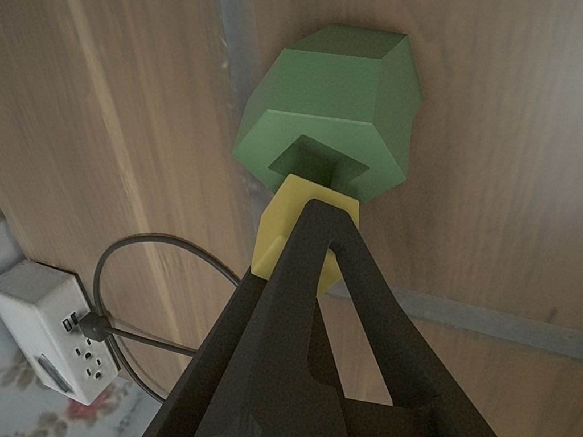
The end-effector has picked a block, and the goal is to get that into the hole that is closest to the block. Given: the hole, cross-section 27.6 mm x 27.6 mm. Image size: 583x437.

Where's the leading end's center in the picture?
(308, 207)
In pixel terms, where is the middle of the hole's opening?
(316, 168)
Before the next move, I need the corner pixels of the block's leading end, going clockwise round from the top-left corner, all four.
(289, 171), (360, 199), (324, 237), (261, 214)
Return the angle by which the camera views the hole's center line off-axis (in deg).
57°
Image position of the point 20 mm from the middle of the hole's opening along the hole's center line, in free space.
(307, 217)
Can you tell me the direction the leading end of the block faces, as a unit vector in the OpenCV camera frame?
[0.12, -0.78, 0.61]
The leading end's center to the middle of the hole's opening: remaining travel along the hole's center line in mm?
14.2 mm
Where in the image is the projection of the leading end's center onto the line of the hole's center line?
(309, 202)
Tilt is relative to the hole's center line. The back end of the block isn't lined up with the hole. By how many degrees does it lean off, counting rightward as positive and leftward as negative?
+3°
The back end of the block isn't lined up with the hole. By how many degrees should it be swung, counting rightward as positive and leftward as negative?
-3°
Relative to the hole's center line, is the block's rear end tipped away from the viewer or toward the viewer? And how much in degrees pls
toward, 12°
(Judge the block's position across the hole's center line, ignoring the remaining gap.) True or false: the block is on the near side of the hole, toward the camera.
False
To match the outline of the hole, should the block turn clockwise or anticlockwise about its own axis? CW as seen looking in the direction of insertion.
clockwise
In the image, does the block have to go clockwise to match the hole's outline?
Yes.
